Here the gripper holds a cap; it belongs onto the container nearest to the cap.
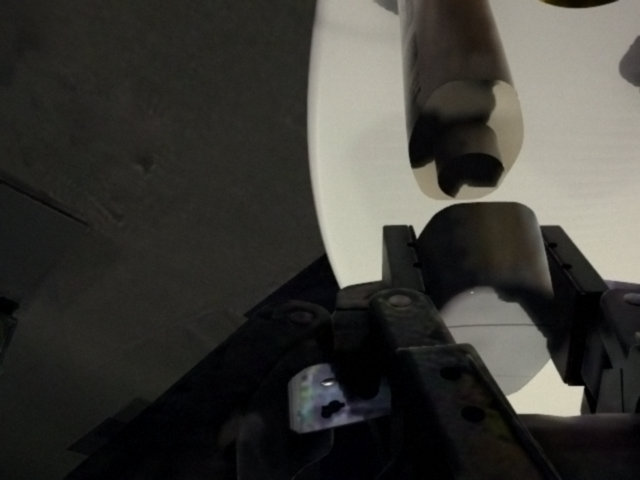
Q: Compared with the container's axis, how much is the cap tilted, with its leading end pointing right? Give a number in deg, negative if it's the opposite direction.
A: -1

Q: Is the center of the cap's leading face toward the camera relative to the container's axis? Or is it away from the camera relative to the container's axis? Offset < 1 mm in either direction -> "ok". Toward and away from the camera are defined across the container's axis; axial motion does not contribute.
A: Toward

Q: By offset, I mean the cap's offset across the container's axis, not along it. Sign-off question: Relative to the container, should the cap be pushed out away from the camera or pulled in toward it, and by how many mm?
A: Out away from the camera, 4.1 mm

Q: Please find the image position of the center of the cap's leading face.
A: [473, 267]

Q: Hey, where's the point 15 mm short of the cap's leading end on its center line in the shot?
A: [482, 320]

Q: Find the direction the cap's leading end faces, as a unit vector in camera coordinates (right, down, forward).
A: [0.01, -0.76, 0.65]

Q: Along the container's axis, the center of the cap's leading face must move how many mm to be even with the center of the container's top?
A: 33.2 mm

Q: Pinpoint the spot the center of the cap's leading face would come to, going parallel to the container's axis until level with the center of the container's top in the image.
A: [457, 168]

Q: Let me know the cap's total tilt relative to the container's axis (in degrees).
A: 1 deg
